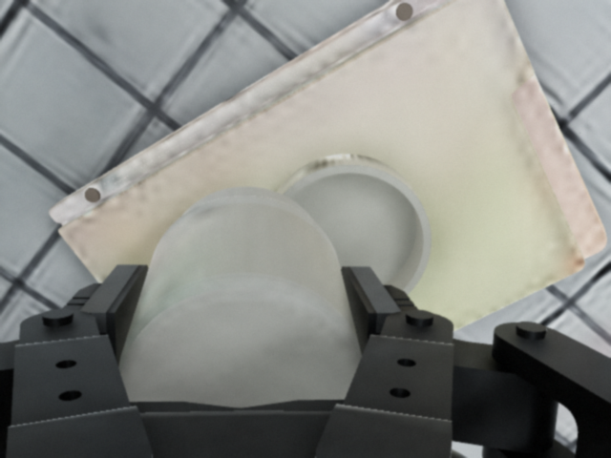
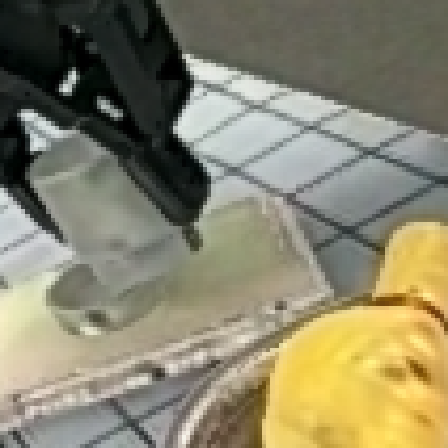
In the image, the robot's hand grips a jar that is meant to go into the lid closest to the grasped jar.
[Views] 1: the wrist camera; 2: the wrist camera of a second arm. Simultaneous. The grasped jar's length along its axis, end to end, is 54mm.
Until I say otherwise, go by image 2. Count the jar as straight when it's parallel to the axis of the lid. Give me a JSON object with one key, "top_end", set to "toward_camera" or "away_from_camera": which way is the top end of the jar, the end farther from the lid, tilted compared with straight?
{"top_end": "away_from_camera"}
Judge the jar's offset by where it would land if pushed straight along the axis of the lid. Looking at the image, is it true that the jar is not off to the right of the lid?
No
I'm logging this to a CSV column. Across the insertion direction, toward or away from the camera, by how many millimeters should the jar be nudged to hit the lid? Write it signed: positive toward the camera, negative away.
-17.2
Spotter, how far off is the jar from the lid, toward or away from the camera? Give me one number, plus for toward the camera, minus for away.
+17.2 mm
